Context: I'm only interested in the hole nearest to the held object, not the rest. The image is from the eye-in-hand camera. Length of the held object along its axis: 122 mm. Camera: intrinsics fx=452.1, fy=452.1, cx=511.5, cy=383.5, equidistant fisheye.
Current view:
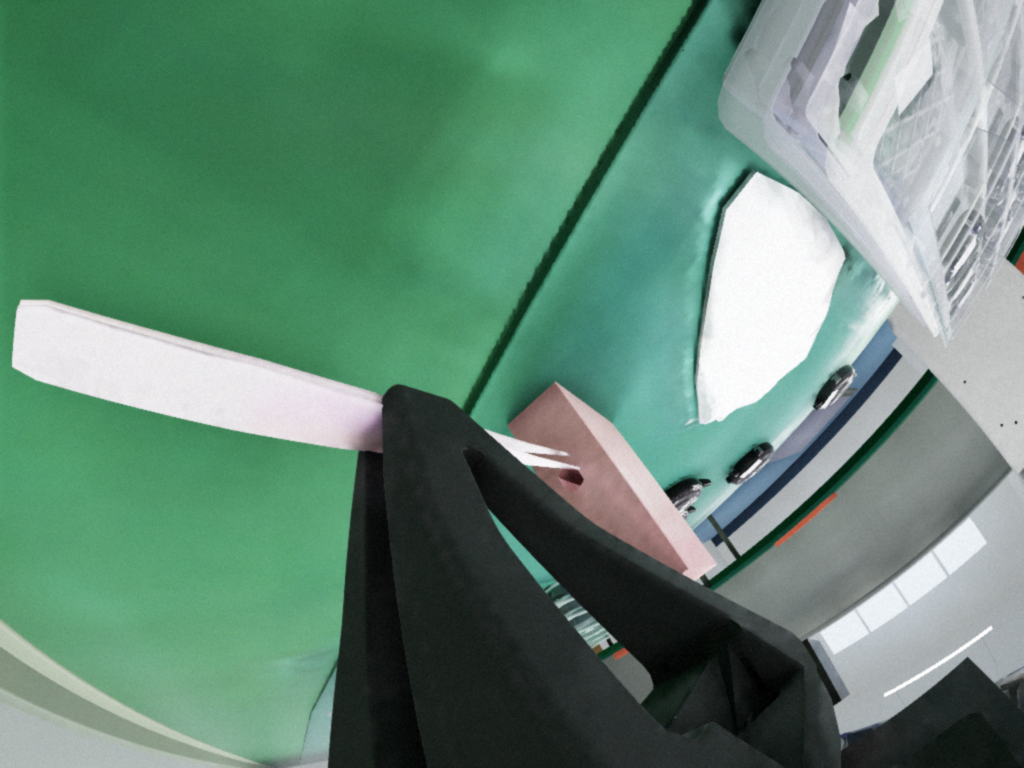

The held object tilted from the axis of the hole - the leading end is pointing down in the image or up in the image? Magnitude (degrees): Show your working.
Leading end at [573, 461]
50 mm back along its center line: [445, 439]
If it were straight, that would be at [456, 407]
The difference has a component of 34.0 px down in the image
At about 5.31 px/mm, that's 34.0 / 5.31 = 6.4 mm
Its back end leans asin(6.4 / 50) = 7° that way, so its leading end points up in the image
Final answer: up, 7°
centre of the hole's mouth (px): [570, 478]
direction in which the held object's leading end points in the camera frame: [0.59, 0.22, 0.78]
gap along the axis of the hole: 1.0 mm
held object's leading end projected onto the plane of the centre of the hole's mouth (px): [575, 462]
